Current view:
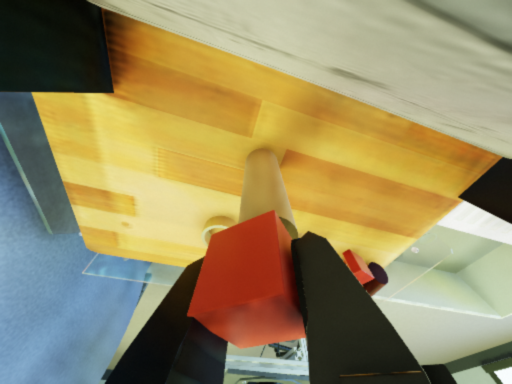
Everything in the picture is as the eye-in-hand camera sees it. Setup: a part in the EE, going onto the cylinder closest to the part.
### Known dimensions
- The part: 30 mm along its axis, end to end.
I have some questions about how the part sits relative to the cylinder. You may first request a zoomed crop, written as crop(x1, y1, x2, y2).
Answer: crop(140, 164, 360, 384)
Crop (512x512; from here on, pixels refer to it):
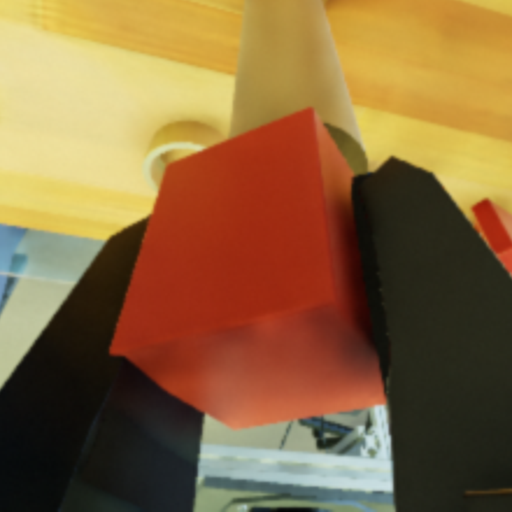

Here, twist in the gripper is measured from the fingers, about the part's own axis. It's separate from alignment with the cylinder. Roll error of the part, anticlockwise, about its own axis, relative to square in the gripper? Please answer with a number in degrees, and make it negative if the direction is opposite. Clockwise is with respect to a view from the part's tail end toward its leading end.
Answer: 10.5

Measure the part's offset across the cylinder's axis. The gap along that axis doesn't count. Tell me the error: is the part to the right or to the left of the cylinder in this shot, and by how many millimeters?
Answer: To the left, 4.4 millimeters

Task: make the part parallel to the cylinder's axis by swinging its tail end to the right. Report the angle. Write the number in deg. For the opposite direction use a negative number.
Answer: 1.1

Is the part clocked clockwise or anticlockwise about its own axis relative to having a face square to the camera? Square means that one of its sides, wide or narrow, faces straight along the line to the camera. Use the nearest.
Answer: Anticlockwise

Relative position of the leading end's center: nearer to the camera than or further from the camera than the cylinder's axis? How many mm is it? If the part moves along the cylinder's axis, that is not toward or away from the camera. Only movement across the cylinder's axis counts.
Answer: 2.8 mm nearer

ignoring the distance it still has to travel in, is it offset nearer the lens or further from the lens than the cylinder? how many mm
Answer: nearer the lens, 2.8 mm
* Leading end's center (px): (274, 185)
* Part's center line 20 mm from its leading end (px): (274, 295)
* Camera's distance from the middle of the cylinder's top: 8.4 cm
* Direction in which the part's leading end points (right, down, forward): [0.01, -0.55, 0.84]
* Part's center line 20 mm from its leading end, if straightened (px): (277, 294)
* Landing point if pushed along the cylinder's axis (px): (274, 165)
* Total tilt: 1.2°
